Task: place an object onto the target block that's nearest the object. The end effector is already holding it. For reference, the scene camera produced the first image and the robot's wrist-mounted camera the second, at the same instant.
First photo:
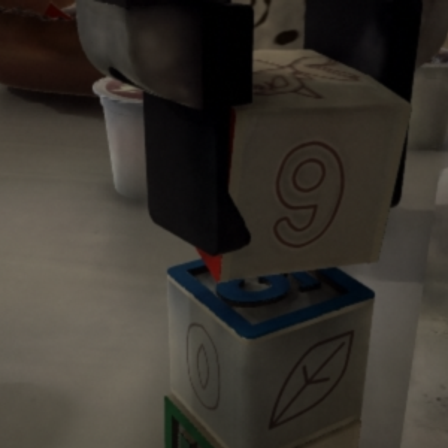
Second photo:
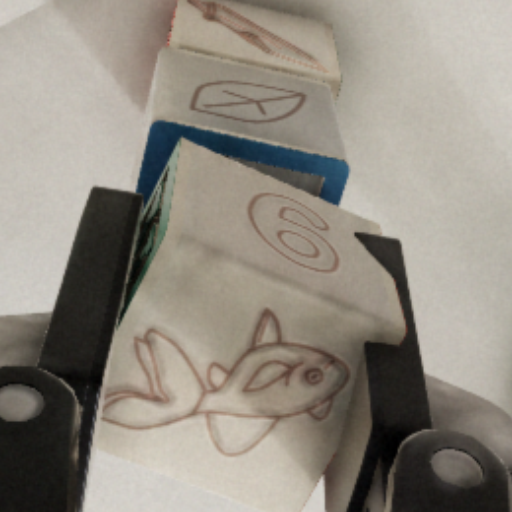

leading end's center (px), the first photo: (268, 232)
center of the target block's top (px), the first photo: (269, 280)
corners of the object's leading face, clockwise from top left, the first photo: (166, 202), (306, 191), (377, 264), (218, 285)
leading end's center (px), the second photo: (234, 267)
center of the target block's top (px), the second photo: (230, 228)
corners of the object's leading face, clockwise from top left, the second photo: (181, 134), (378, 221), (284, 388), (93, 312)
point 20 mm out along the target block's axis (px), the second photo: (229, 305)
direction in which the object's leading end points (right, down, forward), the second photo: [-0.04, -0.33, 0.94]
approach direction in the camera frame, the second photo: [-0.04, -0.42, 0.91]
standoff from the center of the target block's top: 10.2 mm
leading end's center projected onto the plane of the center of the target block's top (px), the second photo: (234, 229)
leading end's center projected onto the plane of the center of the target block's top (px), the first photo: (265, 280)
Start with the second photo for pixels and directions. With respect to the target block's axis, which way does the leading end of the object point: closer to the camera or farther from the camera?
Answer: farther
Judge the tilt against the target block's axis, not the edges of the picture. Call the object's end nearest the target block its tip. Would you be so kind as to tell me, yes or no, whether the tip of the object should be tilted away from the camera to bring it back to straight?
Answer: No
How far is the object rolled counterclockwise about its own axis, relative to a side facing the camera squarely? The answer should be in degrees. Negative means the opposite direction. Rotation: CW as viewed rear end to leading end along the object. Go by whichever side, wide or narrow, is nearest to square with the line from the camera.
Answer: -25
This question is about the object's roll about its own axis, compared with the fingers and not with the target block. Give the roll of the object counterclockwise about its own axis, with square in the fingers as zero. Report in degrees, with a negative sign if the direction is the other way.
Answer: -15
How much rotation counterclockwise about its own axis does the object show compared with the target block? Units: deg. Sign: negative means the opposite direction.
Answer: -12
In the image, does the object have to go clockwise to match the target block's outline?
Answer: No.
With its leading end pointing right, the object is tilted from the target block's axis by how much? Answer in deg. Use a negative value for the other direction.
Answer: 0
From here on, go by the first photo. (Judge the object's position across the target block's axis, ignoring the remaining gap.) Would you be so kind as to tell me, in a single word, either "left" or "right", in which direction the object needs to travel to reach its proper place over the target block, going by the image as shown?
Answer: right
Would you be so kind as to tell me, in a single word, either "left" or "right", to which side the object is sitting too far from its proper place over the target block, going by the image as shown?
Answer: left
